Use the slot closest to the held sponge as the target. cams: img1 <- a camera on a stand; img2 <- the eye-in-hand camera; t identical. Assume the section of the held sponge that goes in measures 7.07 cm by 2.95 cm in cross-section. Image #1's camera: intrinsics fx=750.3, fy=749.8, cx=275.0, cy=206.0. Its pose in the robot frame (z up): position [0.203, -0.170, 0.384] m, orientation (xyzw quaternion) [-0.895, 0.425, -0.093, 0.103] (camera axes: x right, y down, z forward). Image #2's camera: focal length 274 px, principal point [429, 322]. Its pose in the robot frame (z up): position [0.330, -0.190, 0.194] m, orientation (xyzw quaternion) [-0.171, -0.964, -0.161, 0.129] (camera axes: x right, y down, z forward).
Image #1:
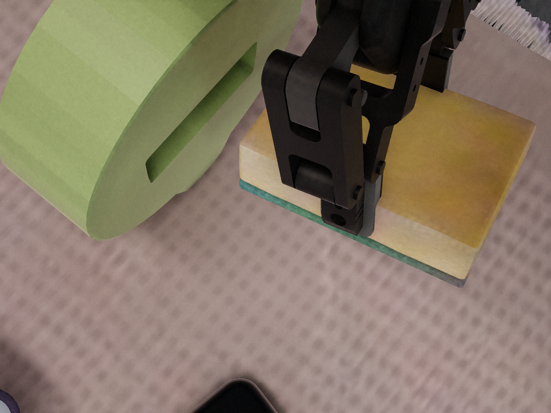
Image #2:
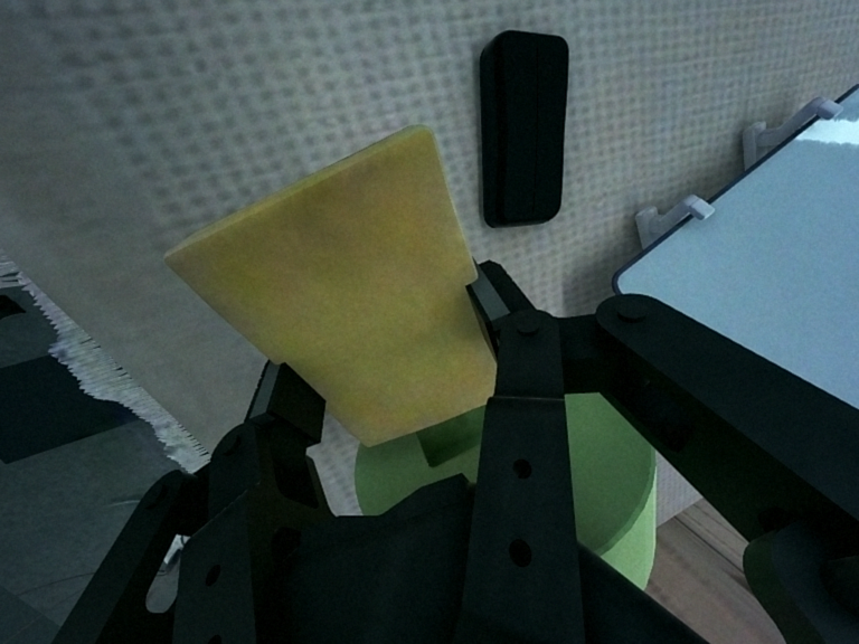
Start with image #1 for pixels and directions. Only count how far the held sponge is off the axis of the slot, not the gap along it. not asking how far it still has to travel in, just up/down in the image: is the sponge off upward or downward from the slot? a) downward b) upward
b

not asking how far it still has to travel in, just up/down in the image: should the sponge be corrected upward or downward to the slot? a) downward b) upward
a

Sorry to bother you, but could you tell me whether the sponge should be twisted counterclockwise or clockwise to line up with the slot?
Counterclockwise

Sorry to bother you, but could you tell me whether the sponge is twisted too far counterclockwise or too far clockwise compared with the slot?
Clockwise

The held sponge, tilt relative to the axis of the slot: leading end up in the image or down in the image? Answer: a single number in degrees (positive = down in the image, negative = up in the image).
14

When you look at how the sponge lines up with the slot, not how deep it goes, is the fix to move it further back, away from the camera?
No

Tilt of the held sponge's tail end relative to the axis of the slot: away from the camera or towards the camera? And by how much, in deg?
10° towards

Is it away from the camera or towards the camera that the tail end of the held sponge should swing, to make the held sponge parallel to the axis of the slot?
Away

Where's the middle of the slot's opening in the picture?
[203, 113]

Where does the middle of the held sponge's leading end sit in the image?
[278, 111]

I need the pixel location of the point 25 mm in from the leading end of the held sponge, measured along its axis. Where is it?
[330, 132]

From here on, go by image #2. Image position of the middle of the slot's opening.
[482, 416]

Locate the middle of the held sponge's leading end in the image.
[434, 398]

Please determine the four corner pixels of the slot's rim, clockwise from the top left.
[413, 428], [522, 375], [559, 402], [429, 470]

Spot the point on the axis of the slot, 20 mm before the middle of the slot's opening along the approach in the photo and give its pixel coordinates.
[473, 385]

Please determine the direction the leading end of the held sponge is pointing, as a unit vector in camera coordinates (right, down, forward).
[0.36, 0.72, 0.59]

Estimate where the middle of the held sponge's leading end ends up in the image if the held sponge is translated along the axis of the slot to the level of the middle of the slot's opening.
[447, 436]

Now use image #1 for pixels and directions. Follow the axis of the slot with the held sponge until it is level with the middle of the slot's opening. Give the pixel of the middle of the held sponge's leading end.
[234, 77]

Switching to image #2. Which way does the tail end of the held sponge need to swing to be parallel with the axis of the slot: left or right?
Right

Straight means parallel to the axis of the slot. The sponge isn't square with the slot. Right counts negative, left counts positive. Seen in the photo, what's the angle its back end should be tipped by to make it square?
-7°
